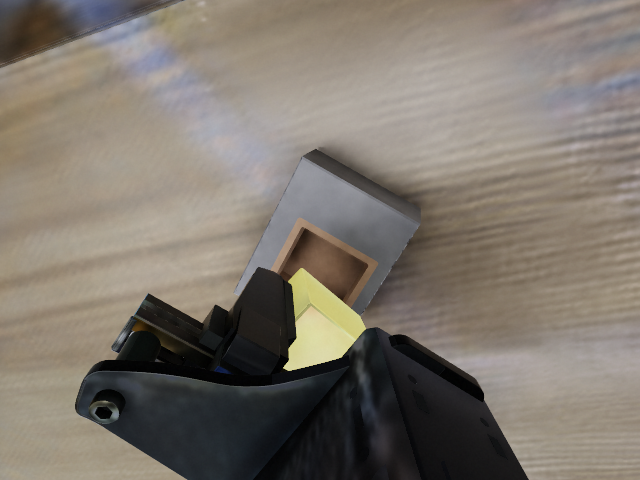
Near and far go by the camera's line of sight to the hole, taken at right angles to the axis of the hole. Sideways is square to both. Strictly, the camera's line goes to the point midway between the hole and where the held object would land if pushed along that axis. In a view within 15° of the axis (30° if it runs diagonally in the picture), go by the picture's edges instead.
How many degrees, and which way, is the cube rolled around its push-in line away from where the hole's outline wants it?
15° clockwise.

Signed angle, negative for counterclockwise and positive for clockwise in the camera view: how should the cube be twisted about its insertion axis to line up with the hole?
-15°

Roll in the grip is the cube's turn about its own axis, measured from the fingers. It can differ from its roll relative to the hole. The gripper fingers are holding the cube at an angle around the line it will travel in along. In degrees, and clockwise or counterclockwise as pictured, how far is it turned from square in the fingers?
8 degrees, clockwise

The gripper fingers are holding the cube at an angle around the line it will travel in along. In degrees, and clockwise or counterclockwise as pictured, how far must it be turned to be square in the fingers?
8 degrees, counterclockwise

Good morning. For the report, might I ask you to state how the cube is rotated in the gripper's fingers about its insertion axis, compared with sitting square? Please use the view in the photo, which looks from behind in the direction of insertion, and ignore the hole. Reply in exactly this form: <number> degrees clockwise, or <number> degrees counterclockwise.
8 degrees clockwise

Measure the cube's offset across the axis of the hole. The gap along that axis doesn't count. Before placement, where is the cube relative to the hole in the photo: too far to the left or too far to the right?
It's too far to the right.

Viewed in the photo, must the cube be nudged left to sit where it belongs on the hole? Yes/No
Yes

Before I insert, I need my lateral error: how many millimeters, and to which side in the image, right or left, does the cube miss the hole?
3.4 mm, right

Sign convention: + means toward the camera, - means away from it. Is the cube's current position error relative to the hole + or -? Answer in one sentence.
The error is -.

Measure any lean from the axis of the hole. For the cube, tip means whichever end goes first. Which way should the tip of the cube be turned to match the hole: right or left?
Right

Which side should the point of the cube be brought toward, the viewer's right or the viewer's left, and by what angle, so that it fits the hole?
The viewer's right, 16°

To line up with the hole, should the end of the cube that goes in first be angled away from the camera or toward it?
toward

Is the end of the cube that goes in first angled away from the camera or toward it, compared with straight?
away
